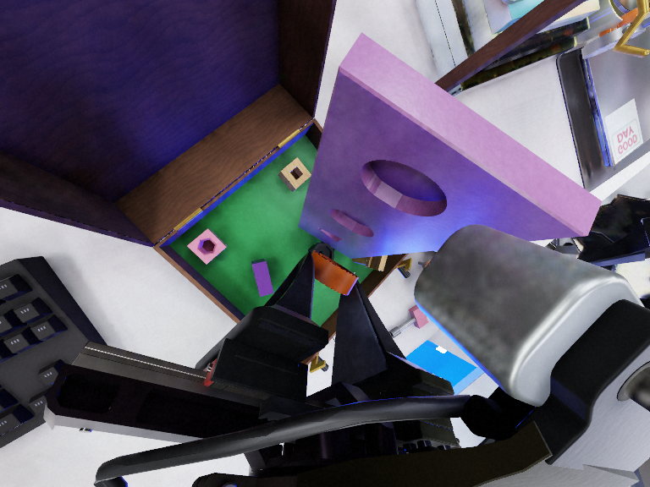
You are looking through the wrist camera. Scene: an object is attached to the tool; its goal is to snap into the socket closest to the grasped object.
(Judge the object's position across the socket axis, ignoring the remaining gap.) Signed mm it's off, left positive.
-4.9 mm

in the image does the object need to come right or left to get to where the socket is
left

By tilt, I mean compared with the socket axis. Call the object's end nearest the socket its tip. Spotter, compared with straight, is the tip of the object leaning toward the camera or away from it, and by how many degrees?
Toward the camera, 8.7°

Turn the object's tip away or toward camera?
away

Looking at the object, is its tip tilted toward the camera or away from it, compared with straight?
toward

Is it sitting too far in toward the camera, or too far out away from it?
Too far in toward the camera

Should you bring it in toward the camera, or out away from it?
Out away from it
